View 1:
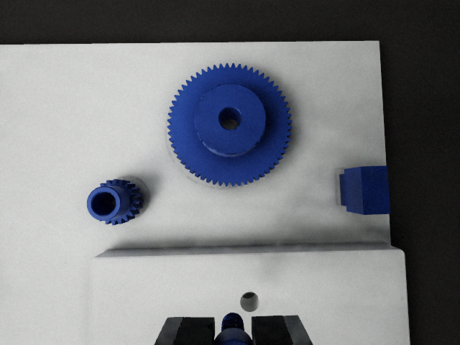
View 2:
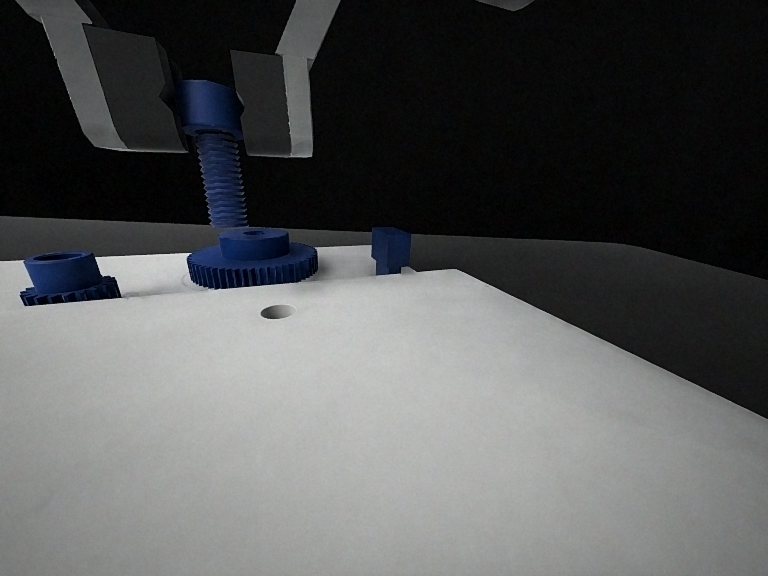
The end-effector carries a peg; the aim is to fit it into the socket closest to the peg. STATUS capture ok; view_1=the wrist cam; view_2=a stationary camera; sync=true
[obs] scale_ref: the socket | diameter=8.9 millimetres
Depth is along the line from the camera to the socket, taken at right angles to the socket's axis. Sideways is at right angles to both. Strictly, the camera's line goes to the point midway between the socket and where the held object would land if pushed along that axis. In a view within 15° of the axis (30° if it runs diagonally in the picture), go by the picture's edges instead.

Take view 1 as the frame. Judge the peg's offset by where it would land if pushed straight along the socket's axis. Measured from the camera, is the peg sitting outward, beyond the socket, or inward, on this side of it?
Inward
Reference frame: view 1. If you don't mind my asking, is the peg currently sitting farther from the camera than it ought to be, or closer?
closer
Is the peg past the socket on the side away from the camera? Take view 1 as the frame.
No
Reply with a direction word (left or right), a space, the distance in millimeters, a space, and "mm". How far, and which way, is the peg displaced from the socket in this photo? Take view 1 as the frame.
left 9 mm
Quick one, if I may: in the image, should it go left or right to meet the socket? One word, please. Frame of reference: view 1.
right
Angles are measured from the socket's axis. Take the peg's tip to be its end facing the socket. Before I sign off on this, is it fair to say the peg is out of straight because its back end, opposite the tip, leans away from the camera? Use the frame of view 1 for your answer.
No
